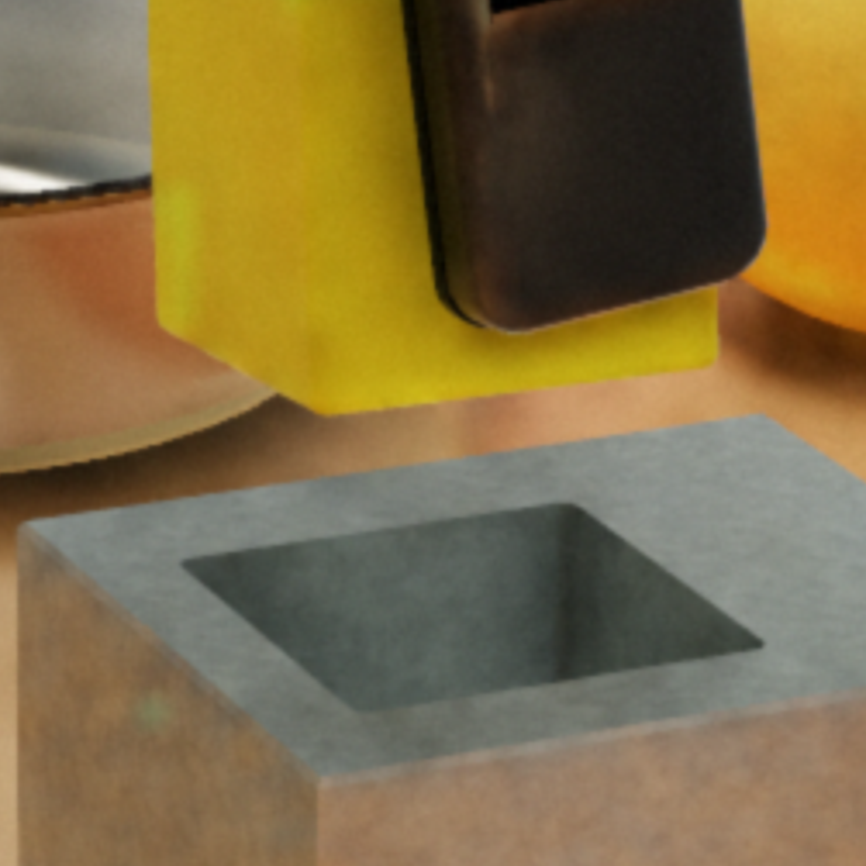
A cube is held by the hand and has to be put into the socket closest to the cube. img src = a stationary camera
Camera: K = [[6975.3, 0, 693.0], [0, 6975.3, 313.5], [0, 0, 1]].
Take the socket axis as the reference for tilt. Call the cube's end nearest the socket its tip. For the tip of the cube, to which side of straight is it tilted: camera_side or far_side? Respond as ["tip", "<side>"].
["tip", "camera_side"]
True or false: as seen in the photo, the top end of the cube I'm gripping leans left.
True
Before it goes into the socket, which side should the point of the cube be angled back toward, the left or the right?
It should be angled back toward the left.
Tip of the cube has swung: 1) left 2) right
2
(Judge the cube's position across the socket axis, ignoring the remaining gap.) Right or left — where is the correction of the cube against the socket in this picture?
Right
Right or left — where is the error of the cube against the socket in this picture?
Left
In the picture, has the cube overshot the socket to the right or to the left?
It has overshot to the left.
